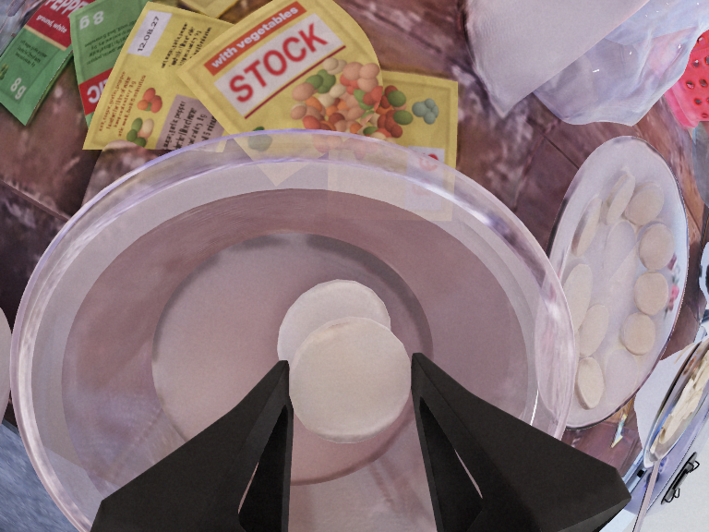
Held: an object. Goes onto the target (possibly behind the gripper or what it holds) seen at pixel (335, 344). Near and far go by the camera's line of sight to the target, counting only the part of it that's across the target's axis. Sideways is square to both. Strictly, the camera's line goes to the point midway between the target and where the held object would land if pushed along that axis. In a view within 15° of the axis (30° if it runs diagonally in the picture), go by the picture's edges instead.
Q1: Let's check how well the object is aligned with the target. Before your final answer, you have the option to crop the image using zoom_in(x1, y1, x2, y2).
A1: zoom_in(220, 240, 470, 490)
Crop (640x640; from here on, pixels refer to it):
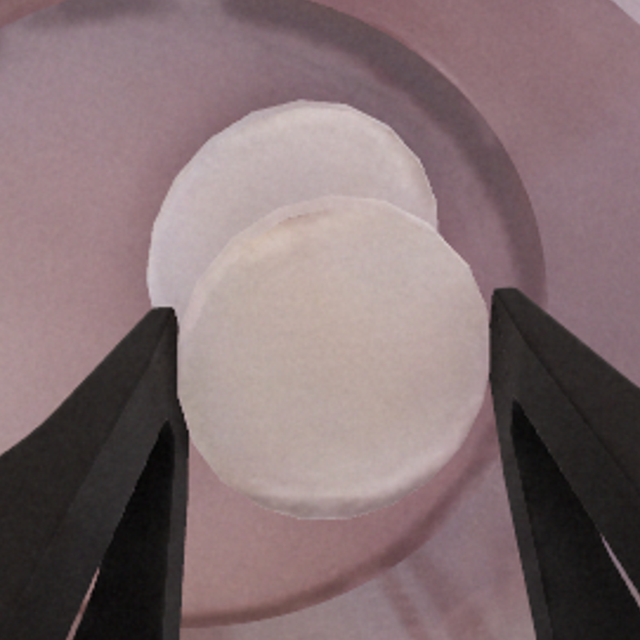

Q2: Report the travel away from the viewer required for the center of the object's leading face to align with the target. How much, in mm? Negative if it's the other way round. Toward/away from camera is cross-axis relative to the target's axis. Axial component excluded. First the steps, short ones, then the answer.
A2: Leading end at (335, 361), target at (296, 267)
Gap along the axis ≈ 25.8 mm
Pushed straight on, it lands at (301, 284)
Its miss has a component of 18.5 px away from the viewer
Scale that way ≈ 5.62 px/mm
Offset = 18.5 / 5.62 = 3.3 mm
So: -3.3

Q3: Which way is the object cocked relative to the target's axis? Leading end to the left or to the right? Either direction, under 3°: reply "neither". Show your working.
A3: Leading end at (335, 361)
10 mm back along its center line: (352, 398)
If it were straight, that would be at (352, 399)
The difference has a component of 0.6 px to the right
At about 8.11 px/mm, that's 0.6 / 8.11 = 0.1 mm
Its back end leans asin(0.1 / 10) = 1° that way, so its leading end points to the left
So: neither

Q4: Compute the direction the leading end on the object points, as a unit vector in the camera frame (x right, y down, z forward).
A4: [-0.22, -0.15, 0.96]

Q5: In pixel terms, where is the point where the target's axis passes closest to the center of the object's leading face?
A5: (329, 341)
